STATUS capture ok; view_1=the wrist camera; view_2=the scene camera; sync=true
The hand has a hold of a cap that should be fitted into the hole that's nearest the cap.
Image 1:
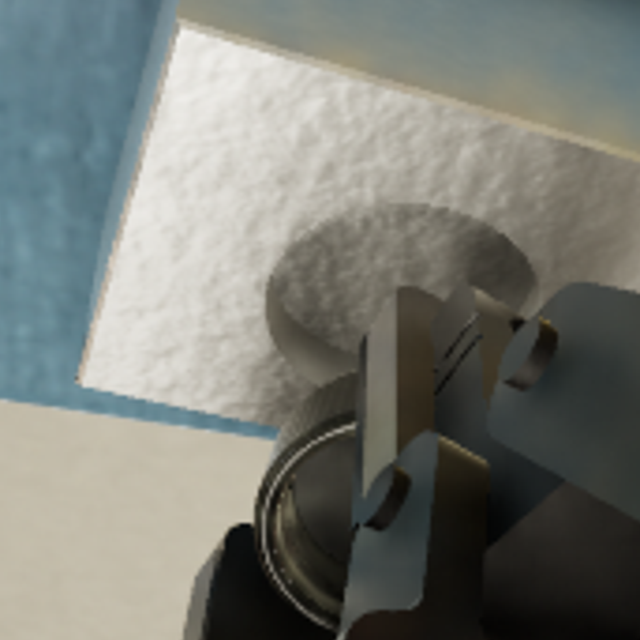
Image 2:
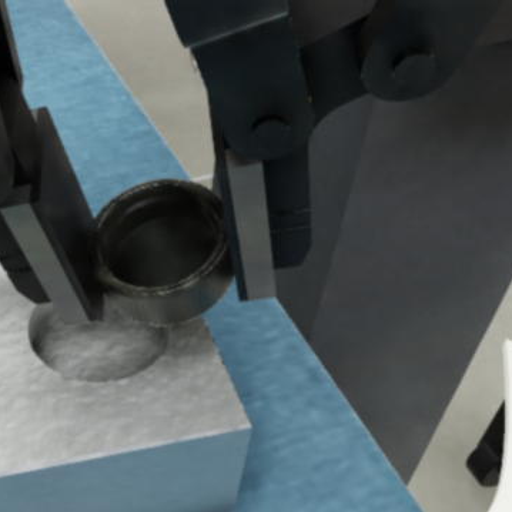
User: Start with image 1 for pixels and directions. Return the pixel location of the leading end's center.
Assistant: [397, 474]

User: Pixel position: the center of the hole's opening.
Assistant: [404, 311]

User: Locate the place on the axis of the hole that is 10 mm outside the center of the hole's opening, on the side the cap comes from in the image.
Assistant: [405, 381]

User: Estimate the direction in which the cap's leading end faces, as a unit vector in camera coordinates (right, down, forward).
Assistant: [-0.04, -0.48, 0.88]

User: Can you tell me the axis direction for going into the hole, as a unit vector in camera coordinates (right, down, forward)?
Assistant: [-0.07, -0.73, 0.68]

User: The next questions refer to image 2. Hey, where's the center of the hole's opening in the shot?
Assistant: [99, 326]

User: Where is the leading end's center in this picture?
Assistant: [168, 269]

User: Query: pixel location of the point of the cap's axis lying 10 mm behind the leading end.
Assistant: [159, 240]

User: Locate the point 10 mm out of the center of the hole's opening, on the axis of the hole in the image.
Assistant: [98, 290]

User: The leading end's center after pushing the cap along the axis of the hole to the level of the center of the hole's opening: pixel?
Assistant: [166, 299]

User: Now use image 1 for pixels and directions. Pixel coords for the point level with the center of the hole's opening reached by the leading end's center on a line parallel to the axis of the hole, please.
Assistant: [397, 416]

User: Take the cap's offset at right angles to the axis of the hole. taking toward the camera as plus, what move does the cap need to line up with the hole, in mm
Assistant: +15.6 mm

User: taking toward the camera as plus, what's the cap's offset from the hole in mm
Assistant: -15.6 mm

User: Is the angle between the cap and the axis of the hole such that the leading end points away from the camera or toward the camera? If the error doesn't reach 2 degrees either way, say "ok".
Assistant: away

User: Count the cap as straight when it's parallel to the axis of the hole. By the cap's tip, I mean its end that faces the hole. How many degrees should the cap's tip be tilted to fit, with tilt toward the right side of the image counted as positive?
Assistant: -3°

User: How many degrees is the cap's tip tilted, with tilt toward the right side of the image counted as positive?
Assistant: 3°

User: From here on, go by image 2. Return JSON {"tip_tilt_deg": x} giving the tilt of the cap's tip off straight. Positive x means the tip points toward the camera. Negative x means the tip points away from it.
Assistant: {"tip_tilt_deg": -13}

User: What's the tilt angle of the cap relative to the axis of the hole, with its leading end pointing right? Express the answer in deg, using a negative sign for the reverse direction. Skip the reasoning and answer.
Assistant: +14
